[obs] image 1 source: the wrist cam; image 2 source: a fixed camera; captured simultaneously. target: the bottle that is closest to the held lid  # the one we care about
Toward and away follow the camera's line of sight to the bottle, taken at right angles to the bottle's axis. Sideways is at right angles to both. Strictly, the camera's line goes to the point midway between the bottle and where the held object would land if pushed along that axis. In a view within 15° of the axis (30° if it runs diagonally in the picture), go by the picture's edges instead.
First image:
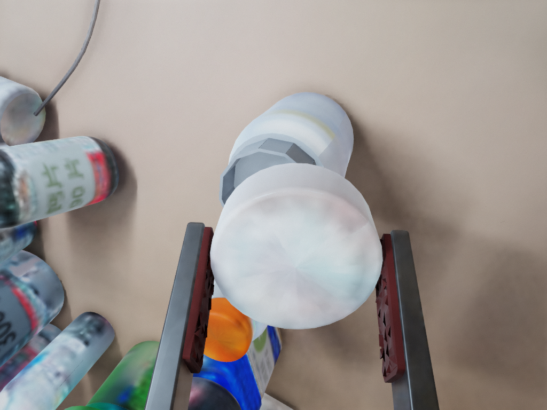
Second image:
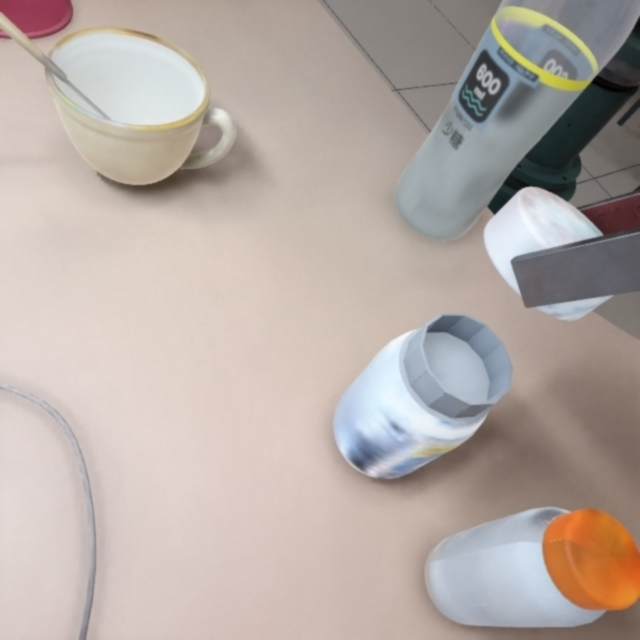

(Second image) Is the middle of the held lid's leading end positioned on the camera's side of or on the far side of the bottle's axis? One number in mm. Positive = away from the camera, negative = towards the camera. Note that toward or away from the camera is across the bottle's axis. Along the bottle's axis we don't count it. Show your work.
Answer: The second image: leading end at (533,268), bottle at (467,356)
The first image: leading end at (295,232), bottle at (266,198)
Let g be the gap along the axis, d the offset away from the second image's camera, and s the offset downward in the second image
s ≈ -9.2 mm
In the second image it looks 42.5 mm out along the axis: 0.68 g + 0.73 d + 0.02 s = 42.5
In the first image it looks 3.8 mm out along the axis: 0.48 g - 0.4 d + 0.78 s = 3.8
Solving: g = 40.3 mm, d = 20.9 mm
So: 20.9
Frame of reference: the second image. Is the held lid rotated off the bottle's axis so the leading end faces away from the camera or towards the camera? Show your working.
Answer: Leading end at (533,268)
10 mm back along its center line: (553,252)
If it were straight, that would be at (550,253)
The difference has a component of 3.4 px away from the camera
At about 1.57 px/mm, that's 3.4 / 1.57 = 2.2 mm
Its rear end leans asin(2.2 / 10) = 13° that way, so its leading end points towards the camera
So: Towards
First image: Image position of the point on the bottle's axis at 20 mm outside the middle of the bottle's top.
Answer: (252,218)
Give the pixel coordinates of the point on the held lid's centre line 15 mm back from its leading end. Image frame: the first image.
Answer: (295,257)
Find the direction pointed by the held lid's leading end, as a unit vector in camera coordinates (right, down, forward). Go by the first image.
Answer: [0.05, -0.47, 0.88]
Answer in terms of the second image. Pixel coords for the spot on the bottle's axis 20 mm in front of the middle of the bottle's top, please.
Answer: (493,334)
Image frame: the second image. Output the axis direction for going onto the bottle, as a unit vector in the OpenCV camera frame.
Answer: [-0.29, 0.50, 0.82]
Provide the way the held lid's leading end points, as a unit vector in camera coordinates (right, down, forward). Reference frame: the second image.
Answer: [-0.46, 0.56, 0.69]
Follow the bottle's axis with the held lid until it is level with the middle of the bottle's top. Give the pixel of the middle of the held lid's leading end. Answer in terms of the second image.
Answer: (478,318)
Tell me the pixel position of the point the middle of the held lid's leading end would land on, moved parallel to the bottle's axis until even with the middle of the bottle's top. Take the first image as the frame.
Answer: (315,187)
